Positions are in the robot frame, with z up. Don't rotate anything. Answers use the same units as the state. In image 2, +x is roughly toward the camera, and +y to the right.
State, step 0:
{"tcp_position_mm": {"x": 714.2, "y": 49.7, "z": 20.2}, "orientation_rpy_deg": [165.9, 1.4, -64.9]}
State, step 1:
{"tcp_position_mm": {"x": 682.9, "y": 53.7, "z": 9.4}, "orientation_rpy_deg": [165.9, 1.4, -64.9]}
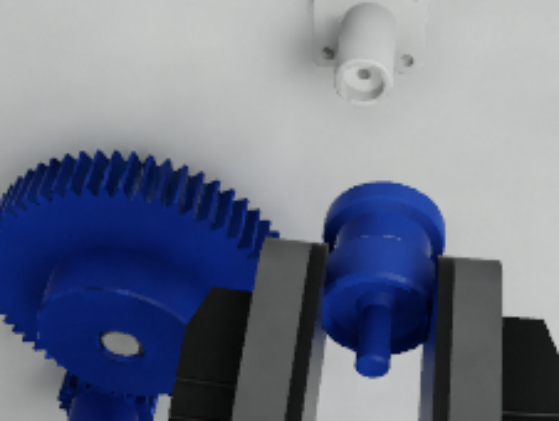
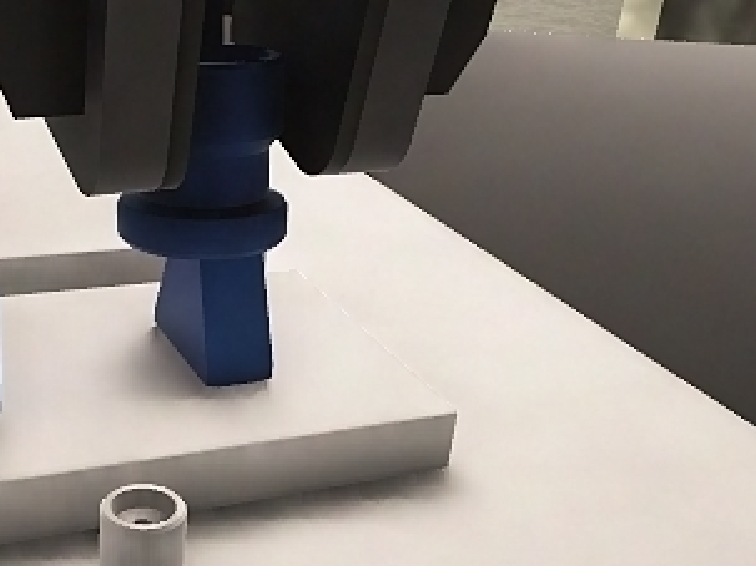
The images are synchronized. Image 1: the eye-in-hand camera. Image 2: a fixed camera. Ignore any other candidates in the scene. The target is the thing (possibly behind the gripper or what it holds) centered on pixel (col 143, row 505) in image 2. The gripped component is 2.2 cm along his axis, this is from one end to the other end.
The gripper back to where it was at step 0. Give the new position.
{"x": 714.2, "y": 49.7, "z": 20.2}

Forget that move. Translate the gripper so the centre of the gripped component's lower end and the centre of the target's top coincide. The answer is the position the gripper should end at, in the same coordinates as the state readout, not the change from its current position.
{"x": 684.7, "y": 49.6, "z": -17.5}
